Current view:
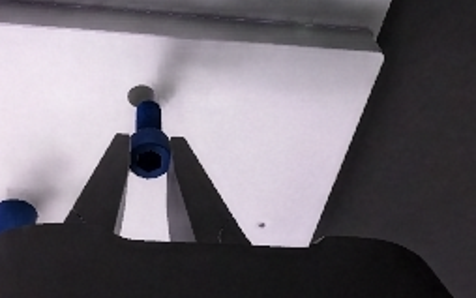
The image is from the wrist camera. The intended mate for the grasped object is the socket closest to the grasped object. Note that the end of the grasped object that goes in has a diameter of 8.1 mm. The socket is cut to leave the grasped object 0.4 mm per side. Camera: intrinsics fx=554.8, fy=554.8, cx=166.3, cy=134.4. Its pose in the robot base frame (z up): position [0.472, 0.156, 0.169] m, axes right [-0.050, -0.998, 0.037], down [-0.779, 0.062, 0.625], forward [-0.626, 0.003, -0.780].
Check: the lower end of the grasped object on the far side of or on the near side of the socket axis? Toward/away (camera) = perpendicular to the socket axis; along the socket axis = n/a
far side

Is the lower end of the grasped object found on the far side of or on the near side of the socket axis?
far side

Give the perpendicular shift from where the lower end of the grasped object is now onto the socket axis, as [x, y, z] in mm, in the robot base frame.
[2.5, 2.0, 0.0]

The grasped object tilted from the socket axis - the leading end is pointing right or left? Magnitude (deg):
0°

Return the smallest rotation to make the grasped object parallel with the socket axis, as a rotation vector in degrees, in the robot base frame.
[0, -6, 0]

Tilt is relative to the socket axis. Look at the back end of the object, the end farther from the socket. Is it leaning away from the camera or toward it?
Toward it

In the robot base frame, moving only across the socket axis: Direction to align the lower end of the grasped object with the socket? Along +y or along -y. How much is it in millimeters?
2.0 mm +y
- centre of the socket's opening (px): (141, 96)
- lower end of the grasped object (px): (148, 110)
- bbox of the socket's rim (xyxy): [127, 85, 155, 108]
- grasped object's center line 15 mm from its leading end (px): (148, 135)
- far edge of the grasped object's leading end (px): (148, 121)
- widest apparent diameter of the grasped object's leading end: 26 px
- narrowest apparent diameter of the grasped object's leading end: 22 px
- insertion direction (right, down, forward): [-0.04, -0.62, 0.78]
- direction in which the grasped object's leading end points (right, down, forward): [-0.03, -0.54, 0.84]
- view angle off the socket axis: 35°
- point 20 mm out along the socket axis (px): (141, 135)
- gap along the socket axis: 4.1 mm
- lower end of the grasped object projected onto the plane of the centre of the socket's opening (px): (148, 102)
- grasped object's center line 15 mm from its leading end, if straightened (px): (149, 139)
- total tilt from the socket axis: 6°
